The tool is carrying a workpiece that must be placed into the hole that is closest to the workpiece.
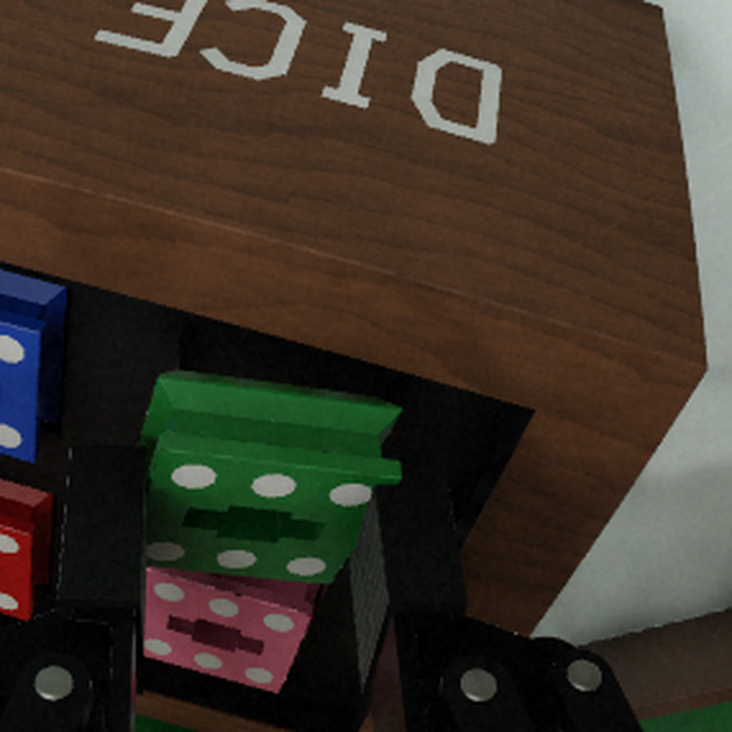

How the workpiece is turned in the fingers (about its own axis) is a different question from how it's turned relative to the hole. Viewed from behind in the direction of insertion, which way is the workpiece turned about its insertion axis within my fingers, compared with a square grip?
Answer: Clockwise
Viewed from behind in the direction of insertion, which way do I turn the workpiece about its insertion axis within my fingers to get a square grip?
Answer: Anticlockwise
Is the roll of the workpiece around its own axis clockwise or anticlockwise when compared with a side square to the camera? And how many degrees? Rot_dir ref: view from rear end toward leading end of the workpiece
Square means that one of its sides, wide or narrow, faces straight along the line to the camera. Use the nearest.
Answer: 14 deg clockwise
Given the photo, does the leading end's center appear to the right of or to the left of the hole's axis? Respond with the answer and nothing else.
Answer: Left
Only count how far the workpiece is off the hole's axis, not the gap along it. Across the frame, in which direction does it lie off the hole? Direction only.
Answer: left
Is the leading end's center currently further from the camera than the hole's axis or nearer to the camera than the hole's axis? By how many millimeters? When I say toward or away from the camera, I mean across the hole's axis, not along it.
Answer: 11.4 mm nearer
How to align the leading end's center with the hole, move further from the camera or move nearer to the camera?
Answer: Further
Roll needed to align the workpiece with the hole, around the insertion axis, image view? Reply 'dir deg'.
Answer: ccw 5
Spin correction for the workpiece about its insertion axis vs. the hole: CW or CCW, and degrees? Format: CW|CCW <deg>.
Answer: CCW 5
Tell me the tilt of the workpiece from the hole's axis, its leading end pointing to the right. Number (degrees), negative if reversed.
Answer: -14
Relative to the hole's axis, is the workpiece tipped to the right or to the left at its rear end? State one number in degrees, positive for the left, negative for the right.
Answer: -14
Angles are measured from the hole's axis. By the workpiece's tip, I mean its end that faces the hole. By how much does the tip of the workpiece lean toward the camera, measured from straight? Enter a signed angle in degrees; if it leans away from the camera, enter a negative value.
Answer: 6°
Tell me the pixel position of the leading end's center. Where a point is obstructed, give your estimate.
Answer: (252, 439)
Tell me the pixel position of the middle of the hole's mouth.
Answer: (276, 425)
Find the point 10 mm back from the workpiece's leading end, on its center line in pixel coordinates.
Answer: (253, 516)
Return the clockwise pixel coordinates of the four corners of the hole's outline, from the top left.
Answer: (183, 318), (412, 382), (356, 519), (157, 463)
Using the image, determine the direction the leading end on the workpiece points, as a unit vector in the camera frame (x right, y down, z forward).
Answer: [0.00, -0.83, 0.56]
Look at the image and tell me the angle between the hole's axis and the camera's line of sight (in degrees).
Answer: 49
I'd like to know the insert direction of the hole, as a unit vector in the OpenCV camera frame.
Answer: [0.22, -0.72, 0.65]
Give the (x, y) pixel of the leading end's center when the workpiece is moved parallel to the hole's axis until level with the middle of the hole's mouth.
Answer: (275, 360)
